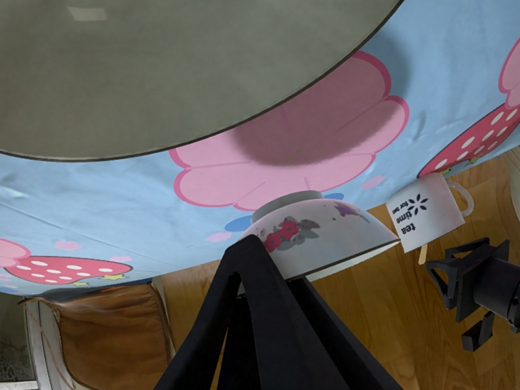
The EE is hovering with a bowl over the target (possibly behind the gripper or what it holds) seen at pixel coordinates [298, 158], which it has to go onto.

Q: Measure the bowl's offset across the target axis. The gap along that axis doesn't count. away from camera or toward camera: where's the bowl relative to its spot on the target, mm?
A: toward camera, 12.9 mm
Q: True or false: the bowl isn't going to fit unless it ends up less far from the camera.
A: False
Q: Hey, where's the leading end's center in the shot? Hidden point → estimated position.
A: (287, 210)
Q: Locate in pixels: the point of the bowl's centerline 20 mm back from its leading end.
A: (300, 246)
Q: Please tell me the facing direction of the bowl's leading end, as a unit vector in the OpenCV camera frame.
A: [-0.28, -0.87, 0.42]
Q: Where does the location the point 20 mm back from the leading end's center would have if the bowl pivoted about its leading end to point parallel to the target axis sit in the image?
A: (299, 246)
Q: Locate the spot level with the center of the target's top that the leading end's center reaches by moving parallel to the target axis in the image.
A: (269, 157)
